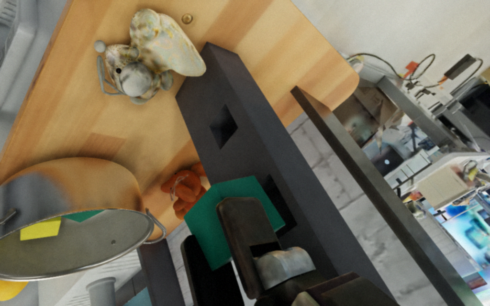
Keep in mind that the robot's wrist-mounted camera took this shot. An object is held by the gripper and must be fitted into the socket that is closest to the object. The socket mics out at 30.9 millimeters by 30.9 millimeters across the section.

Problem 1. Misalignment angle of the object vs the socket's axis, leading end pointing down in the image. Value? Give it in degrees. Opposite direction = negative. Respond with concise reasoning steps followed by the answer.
Leading end at (252, 213)
20 mm back along its center line: (226, 223)
If it were straight, that would be at (222, 217)
The difference has a component of 6.8 px down in the image
At about 2.17 px/mm, that's 6.8 / 2.17 = 3.1 mm
Its rear end leans asin(3.1 / 20) = 9° that way, so its leading end points up in the image
So: -9

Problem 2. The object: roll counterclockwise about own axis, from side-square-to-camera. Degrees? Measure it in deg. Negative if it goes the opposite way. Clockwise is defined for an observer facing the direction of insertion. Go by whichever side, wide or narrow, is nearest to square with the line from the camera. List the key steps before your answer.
Across its leading end, its midline runs from (238, 190) to (267, 238)
Square to the camera, that would run from (242, 187) to (262, 240)
So it's rolled about 14° counterclockwise
So: 14

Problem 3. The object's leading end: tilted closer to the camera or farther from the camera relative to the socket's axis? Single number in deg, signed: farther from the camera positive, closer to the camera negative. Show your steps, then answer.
Leading end at (252, 213)
20 mm back along its center line: (226, 223)
If it were straight, that would be at (222, 217)
The difference has a component of 2.4 px closer to the camera
At about 1.33 px/mm, that's 2.4 / 1.33 = 1.8 mm
Its rear end leans asin(1.8 / 20) = 5° that way, so its leading end points farther from the camera
So: 5

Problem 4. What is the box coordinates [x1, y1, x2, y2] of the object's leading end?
[223, 174, 286, 250]

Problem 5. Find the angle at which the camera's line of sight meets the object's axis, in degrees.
41

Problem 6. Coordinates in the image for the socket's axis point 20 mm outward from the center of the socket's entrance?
(237, 216)

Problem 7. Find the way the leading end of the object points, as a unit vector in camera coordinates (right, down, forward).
[0.63, -0.07, 0.77]

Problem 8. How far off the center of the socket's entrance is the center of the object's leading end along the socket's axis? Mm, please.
9.0 mm

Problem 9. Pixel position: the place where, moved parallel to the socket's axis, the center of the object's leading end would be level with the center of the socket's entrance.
(263, 211)

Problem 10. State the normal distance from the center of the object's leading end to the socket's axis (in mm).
0.9
